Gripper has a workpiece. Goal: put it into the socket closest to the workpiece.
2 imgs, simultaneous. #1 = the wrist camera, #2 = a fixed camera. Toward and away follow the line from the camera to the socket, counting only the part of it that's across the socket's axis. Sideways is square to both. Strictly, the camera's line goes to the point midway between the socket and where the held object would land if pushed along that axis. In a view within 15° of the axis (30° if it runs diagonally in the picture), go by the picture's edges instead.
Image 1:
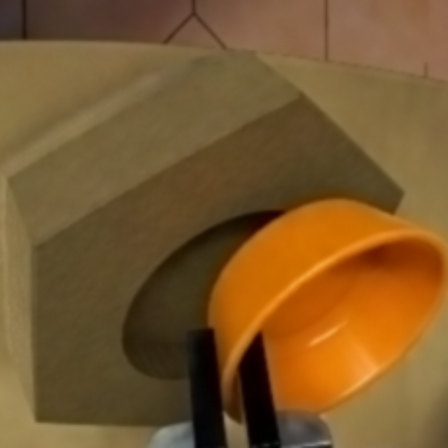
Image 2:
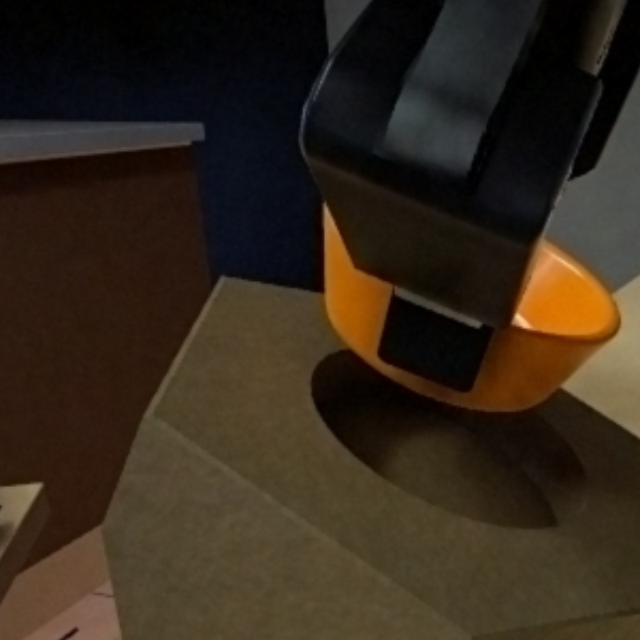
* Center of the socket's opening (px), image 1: (228, 303)
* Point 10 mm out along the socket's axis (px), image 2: (474, 396)
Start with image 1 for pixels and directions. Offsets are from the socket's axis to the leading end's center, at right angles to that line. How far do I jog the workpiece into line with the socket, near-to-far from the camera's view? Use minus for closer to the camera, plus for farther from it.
+4.5 mm
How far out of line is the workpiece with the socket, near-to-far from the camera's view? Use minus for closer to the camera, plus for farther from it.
-4.5 mm
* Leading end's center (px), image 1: (296, 277)
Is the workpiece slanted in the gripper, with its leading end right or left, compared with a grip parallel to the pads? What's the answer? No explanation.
Left
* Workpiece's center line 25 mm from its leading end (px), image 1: (342, 336)
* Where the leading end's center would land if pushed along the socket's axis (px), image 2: (424, 380)
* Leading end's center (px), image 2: (441, 346)
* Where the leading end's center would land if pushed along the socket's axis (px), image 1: (277, 255)
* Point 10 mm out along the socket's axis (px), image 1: (244, 325)
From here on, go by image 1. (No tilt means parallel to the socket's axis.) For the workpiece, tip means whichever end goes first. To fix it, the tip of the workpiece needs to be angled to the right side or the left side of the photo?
It needs to be angled to the left side.
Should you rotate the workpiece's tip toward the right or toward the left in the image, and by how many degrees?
Toward the left, 2°
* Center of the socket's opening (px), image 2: (457, 429)
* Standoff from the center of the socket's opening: 10.6 mm
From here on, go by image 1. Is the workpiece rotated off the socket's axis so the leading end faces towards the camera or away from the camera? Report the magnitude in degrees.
Away, 3°
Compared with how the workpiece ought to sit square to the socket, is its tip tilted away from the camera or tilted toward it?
Away from the camera
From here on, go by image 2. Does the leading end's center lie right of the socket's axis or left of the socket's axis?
Left
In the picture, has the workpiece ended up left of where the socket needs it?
Yes
